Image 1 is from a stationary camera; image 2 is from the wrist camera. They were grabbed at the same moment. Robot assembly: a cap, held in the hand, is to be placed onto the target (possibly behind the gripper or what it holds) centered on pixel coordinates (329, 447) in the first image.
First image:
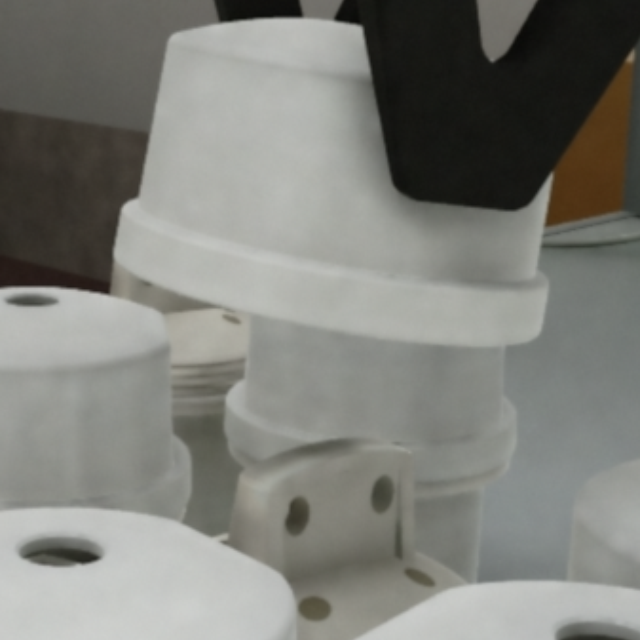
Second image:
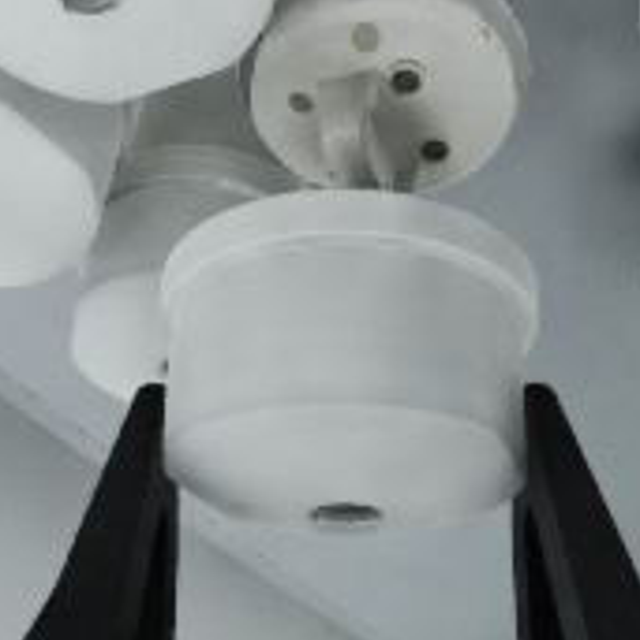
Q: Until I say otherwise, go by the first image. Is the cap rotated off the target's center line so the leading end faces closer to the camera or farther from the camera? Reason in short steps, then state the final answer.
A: If it were straight, the cap would be seen about 77° from end-on
It's seen about 81° from end-on
Its rear end leans 81 - 77 = 4° farther from the camera, so its leading end points closer to the camera
So: Closer

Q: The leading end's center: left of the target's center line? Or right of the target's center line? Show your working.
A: Leading end at [323, 291], target at [329, 447]
Gap along the axis ≈ 20.3 mm
Pushed straight on, it lands at [317, 454]
Its miss has a component of 11.2 px left
Scale that way ≈ 8.29 px/mm
Offset = 11.2 / 8.29 = 1.4 mm
So: Left

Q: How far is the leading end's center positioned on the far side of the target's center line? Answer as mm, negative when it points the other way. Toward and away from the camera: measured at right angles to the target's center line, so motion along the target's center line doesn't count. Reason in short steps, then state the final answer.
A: The first image: leading end at [323, 291], target at [329, 447]
The second image: leading end at [349, 295], target at [366, 200]
Let g be the gap along the axis, d the offset away from the first image's camera, and s the offset to the right in the first image
s ≈ -1.4 mm
In the first image it looks 18.4 mm out along the axis: 0.95 g + 0.31 d = 18.4
In the second image it looks -2.0 mm across the axis (right is positive): 0.93 d - 0.37 s = -2.0
Solving: g = 20.3 mm, d = -2.7 mm
So: -2.7

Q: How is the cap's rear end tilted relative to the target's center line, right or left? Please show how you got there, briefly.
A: Leading end at [323, 291]
20 mm back along its center line: [354, 123]
If it were straight, that would be at [330, 122]
The difference has a component of 23.9 px right
At about 8.69 px/mm, that's 23.9 / 8.69 = 2.8 mm
Its rear end leans asin(2.8 / 20) = 8° that way, so its leading end points left
So: Right

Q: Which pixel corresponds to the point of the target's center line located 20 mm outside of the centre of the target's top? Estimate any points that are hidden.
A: [335, 288]

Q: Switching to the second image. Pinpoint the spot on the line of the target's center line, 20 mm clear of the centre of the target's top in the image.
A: [364, 304]

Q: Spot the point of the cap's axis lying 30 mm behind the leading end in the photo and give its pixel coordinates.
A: [345, 506]

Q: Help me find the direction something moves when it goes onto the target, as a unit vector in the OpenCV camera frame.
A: [-0.01, -0.81, 0.58]

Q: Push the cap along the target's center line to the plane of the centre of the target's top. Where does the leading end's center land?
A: [353, 189]
